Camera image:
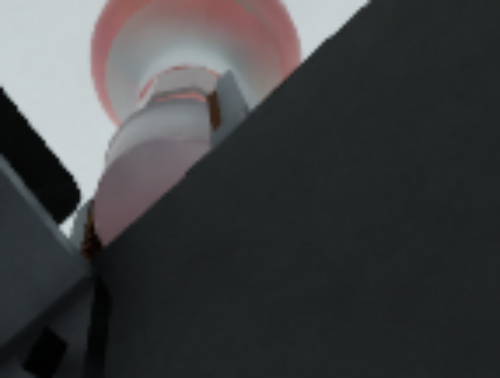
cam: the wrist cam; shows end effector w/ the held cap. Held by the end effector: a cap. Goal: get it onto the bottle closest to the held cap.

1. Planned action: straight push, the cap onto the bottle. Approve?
Not yet. Move the cap 2 mm toward the camera. Then guide it straight on.
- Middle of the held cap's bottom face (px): [183, 174]
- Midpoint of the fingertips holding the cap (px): [178, 168]
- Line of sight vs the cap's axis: 19.6°
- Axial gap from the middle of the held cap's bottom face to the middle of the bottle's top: 17 mm
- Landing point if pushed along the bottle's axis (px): [186, 147]
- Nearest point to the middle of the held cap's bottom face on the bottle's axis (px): [181, 165]
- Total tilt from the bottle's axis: 0.6°
